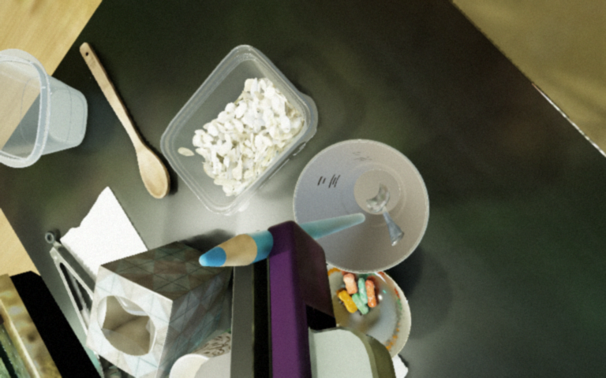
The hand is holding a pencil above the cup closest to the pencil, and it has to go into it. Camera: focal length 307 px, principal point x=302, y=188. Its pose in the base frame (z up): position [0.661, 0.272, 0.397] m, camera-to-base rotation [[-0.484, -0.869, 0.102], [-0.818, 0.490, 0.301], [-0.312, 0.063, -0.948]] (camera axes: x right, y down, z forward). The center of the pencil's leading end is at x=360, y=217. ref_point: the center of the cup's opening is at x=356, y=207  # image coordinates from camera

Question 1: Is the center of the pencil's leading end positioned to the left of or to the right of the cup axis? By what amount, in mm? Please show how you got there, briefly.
Leading end at x=360, y=217, cup at x=356, y=207
Gap along the axis ≈ 3.4 mm
Pushed straight in, it lands at x=361, y=217
Its miss has a component of 4.7 px right
Scale that way ≈ 1.39 px/mm
Offset = 4.7 / 1.39 = 3.4 mm
Answer: right, 3.4 mm
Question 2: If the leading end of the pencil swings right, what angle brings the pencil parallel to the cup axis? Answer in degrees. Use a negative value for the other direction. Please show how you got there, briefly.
Leading end at x=360, y=217
50 mm back along its center line: x=346, y=221
If it were straight, that would be at x=348, y=231
The difference has a component of 2.6 px left
At about 1.78 px/mm, that's 2.6 / 1.78 = 1.5 mm
Its tail end leans asin(1.5 / 50) = 2° that way, so its leading end points right
Answer: -2
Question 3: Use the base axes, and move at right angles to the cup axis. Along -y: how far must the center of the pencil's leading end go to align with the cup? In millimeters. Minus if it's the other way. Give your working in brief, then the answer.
Move right ≈ -3.4 mm, along [-0.51, -0.86, 0.00]
Move toward the bottom of the picture ≈ -7.0 mm, along [-0.86, 0.51, 0.00]
y: -3.4 × -0.86 + -7.0 × 0.51 = -0.6 mm
Answer: 0.6
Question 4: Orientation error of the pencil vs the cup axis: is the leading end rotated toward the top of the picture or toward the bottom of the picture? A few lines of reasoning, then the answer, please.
Leading end at x=360, y=217
50 mm back along its center line: x=346, y=221
If it were straight, that would be at x=348, y=231
The difference has a component of 9.4 px toward the top of the picture
At about 1.76 px/mm, that's 9.4 / 1.76 = 5.3 mm
Its tail end leans asin(5.3 / 50) = 6° that way, so its leading end points toward the bottom of the picture
Answer: down
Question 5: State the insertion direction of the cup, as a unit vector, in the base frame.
[0.00, 0.00, -1.00]
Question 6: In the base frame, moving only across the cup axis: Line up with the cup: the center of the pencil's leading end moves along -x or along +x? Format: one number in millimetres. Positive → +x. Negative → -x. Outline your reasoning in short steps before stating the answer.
Move right ≈ -3.4 mm, along [-0.51, -0.86, 0.00]
Move toward the bottom of the picture ≈ -7.0 mm, along [-0.86, 0.51, 0.00]
x: -3.4 × -0.51 + -7.0 × -0.86 = 7.8 mm
Answer: 7.8
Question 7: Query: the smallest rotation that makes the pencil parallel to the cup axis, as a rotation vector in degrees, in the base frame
[-2, -6, 0]
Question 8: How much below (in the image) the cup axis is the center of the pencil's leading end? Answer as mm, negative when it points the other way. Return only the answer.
7.0
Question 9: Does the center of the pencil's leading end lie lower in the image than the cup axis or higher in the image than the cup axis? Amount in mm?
lower, 7.0 mm
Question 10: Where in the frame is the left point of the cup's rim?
x=295, y=204
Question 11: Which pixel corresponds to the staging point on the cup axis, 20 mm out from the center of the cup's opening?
x=352, y=210
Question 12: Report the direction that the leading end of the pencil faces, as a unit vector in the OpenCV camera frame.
[0.34, 0.04, 0.94]
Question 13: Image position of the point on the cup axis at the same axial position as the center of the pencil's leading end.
x=355, y=207
